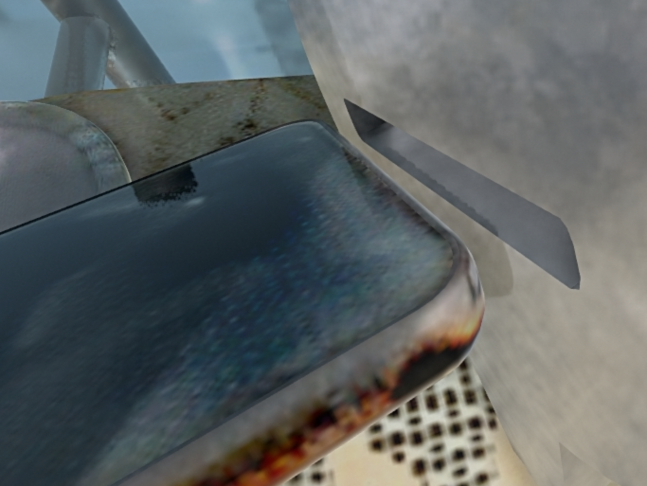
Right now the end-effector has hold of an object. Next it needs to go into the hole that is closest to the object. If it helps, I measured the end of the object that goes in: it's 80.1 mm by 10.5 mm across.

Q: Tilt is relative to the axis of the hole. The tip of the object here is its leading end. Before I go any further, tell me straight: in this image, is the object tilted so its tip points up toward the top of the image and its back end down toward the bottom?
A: No
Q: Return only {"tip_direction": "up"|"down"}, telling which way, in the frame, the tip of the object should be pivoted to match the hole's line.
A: {"tip_direction": "up"}
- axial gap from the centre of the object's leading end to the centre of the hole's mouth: 7.8 mm
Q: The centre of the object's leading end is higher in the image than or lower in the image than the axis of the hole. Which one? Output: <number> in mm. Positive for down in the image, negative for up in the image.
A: -0.3
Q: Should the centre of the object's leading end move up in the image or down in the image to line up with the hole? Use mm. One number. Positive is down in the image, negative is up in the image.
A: +0.3
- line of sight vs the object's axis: 78°
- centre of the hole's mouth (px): x=422, y=164
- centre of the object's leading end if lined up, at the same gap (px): x=385, y=184
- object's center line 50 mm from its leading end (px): x=61, y=332
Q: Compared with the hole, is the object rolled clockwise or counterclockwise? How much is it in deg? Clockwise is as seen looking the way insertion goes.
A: clockwise, 1°
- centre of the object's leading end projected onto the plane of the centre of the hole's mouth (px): x=422, y=162
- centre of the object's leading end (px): x=384, y=182
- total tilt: 3°
